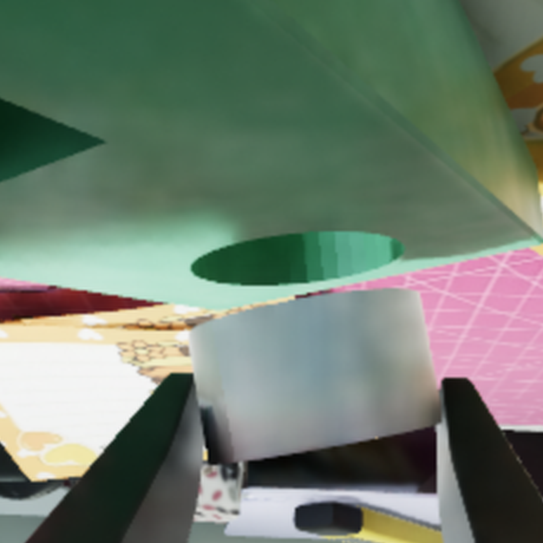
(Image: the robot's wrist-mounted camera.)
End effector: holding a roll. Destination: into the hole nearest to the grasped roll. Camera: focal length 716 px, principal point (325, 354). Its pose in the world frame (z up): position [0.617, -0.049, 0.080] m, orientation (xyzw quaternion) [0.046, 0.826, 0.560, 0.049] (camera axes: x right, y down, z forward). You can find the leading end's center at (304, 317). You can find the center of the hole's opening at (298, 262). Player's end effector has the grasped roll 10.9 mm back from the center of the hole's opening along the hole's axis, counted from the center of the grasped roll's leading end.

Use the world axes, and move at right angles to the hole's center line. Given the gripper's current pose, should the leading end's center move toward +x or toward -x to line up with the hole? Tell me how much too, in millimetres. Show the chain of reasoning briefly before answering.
Move to the right ≈ -0.1 mm, along [-0.98, 0.12, -0.13]
Move further from the camera ≈ 10.9 mm, along [0.15, 0.95, -0.27]
x: -0.1 × -0.98 + 10.9 × 0.15 = 1.7 mm
Answer: 1.7 mm +x
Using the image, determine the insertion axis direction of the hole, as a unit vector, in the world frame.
[0.09, -0.29, -0.95]
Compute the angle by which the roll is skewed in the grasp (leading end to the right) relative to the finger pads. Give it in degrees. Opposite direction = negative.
-11
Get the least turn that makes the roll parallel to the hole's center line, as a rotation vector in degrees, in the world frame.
[2, 4, -1]
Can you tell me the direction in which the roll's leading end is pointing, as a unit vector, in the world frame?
[0.17, -0.31, -0.94]
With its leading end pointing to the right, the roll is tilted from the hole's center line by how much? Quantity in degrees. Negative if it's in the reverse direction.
-4
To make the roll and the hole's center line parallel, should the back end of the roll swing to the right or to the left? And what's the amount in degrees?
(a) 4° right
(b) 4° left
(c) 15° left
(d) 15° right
b
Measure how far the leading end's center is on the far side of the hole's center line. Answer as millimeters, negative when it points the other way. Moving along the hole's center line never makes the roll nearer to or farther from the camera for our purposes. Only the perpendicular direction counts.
-10.9
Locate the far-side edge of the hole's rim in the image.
(300, 283)
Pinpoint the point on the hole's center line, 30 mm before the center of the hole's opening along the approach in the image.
(316, 444)
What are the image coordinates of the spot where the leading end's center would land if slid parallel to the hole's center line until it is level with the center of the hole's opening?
(297, 245)
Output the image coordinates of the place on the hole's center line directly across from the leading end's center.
(304, 327)
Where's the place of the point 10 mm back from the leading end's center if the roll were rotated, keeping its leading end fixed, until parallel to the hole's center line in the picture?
(311, 384)
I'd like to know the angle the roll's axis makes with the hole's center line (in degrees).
4
